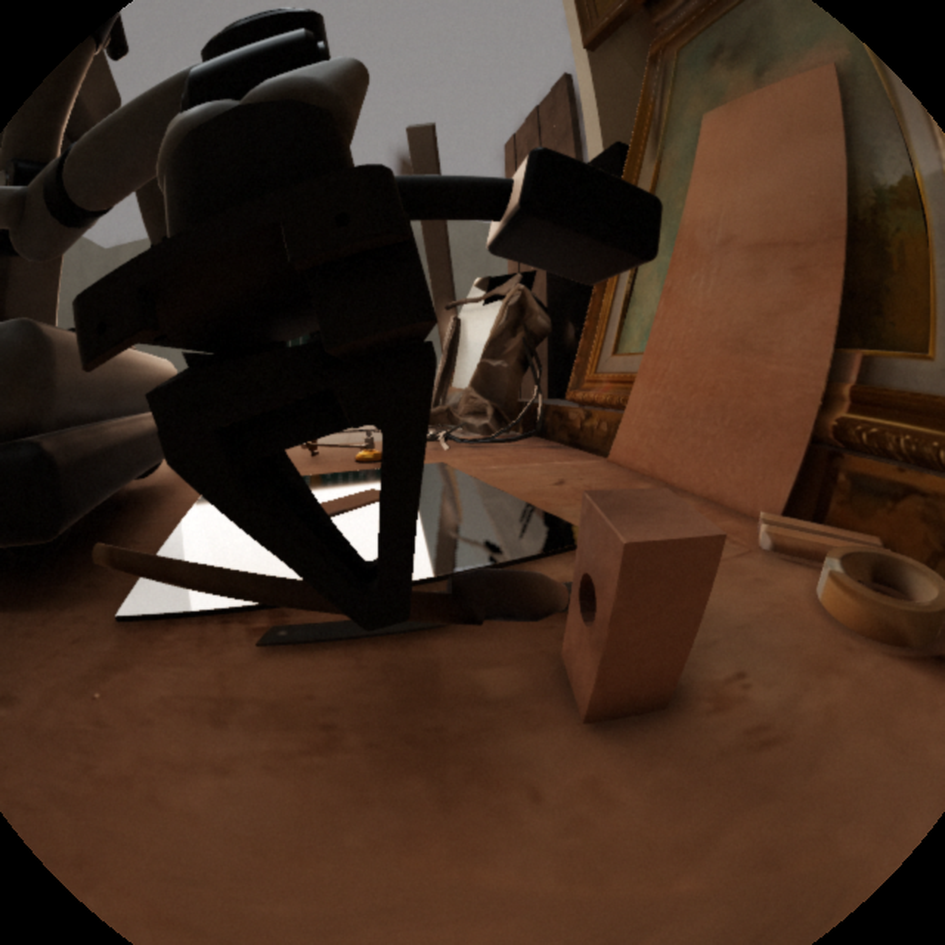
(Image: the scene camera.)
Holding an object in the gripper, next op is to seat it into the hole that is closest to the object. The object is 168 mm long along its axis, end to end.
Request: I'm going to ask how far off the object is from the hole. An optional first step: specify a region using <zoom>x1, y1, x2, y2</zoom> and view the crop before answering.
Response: <zoom>390, 410, 690, 710</zoom>
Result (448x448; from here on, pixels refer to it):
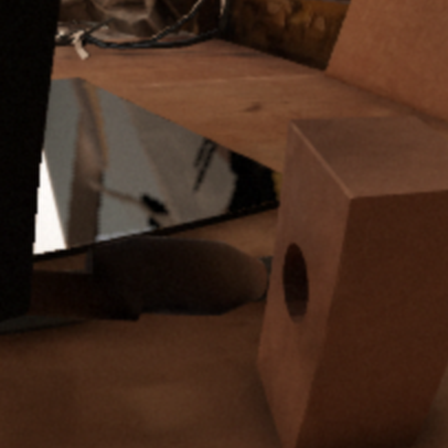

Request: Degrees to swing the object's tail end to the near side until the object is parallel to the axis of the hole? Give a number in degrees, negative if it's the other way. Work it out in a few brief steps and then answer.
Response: If it were straight, the object would be seen about 76° from end-on
It's seen about 63° from end-on
Its tail end leans 76 - 63 = 13° to the near side, so its leading end points to the far side
Answer: -13

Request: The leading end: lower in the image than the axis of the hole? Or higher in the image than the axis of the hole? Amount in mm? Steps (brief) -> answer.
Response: Leading end at (258, 279), hole at (294, 283)
Gap along the axis ≈ 8.1 mm
Pushed straight in, it lands at (291, 276)
Its miss has a component of 7.1 px toward the top of the picture
Scale that way ≈ 4.13 px/mm
Offset = 7.1 / 4.13 = 1.7 mm
Answer: Higher, 1.7 mm

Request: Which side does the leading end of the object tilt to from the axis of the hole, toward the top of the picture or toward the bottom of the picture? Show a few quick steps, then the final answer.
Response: Leading end at (258, 279)
30 mm back along its center line: (137, 275)
If it were straight, that would be at (132, 285)
The difference has a component of 8.7 px toward the top of the picture
At about 4.34 px/mm, that's 8.7 / 4.34 = 2.0 mm
Its tail end leans asin(2.0 / 30) = 4° that way, so its leading end points toward the bottom of the picture
Answer: Down

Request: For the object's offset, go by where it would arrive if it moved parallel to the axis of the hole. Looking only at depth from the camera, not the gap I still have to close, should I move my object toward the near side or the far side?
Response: Toward the near side.

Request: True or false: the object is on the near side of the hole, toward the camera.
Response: False
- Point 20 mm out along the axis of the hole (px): (212, 289)
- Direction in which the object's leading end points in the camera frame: [0.97, 0.12, 0.22]
